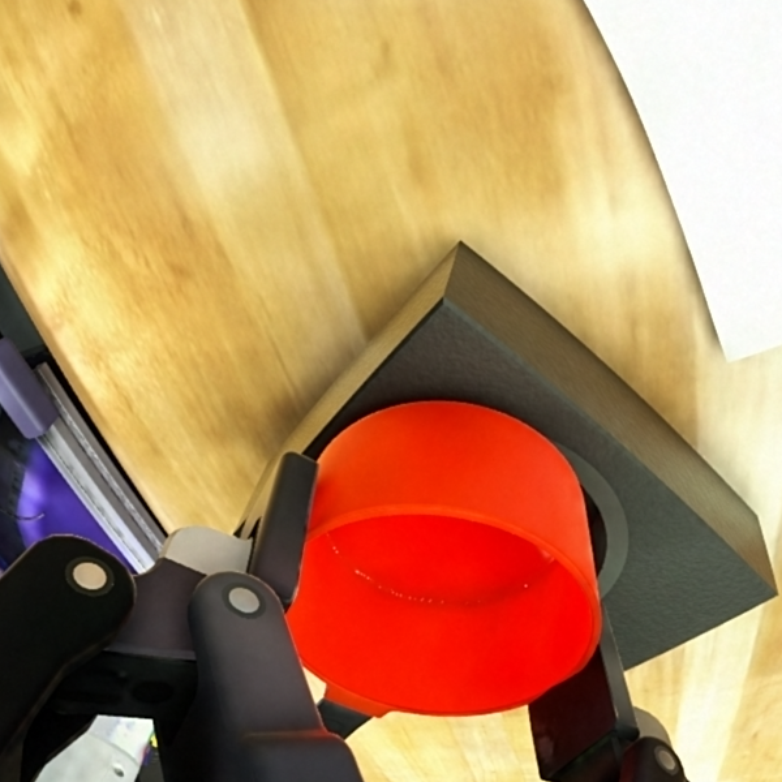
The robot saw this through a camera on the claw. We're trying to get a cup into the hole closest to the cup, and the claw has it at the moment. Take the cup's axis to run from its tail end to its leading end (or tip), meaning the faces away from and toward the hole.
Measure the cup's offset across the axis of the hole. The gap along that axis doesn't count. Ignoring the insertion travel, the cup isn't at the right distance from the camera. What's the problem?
It's too close to the camera.
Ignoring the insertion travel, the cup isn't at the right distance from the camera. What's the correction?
Move it farther from the camera.
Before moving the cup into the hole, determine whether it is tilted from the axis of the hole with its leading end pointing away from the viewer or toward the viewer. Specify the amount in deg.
2° away
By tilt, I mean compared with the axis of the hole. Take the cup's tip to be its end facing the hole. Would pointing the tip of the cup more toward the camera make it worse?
No
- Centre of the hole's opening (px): (471, 546)
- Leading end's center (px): (445, 513)
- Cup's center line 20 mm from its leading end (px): (437, 581)
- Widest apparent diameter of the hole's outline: 269 px
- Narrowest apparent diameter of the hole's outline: 184 px
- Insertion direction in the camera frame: [0.16, -0.71, 0.69]
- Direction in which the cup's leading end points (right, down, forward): [0.12, -0.68, 0.72]
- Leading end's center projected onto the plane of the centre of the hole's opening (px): (448, 495)
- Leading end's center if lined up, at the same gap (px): (469, 565)
